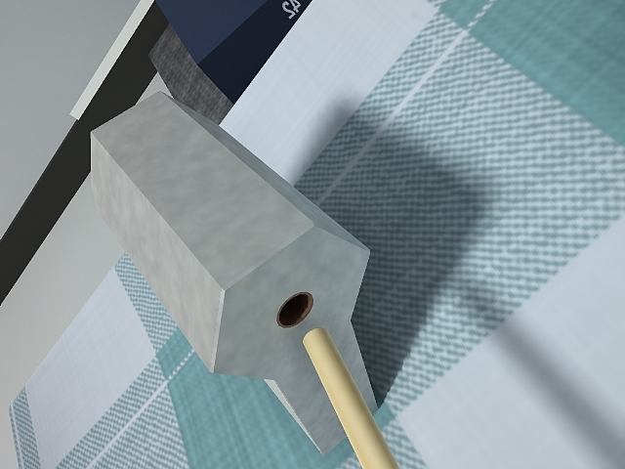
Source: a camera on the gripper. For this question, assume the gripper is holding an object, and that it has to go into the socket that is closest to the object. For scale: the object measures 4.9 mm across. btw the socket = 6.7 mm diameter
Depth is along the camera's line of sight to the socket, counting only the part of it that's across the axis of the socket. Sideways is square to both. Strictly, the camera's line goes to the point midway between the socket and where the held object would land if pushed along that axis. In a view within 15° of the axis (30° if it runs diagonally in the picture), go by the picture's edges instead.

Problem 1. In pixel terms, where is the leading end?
(314, 335)
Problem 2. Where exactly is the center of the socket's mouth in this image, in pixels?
(295, 310)
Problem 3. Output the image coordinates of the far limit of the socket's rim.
(302, 318)
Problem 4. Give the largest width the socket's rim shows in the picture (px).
39
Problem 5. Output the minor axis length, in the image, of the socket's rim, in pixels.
22
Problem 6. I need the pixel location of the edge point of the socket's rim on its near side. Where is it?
(287, 301)
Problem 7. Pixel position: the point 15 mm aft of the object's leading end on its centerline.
(350, 406)
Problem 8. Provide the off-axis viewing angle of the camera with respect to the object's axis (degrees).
57
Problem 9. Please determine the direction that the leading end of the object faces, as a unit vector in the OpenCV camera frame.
[-0.38, -0.64, 0.67]
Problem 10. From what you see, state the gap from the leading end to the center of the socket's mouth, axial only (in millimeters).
3.0
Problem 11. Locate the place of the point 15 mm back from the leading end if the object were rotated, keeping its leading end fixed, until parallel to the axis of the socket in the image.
(368, 393)
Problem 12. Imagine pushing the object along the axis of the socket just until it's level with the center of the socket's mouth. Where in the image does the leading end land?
(305, 324)
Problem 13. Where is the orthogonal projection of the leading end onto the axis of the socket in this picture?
(305, 320)
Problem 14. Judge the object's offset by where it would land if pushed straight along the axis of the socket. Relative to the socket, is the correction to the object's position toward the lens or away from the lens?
Toward the lens
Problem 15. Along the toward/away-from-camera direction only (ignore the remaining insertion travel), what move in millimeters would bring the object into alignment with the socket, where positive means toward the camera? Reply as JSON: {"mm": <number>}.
{"mm": 5.5}
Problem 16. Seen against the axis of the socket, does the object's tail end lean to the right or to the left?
left
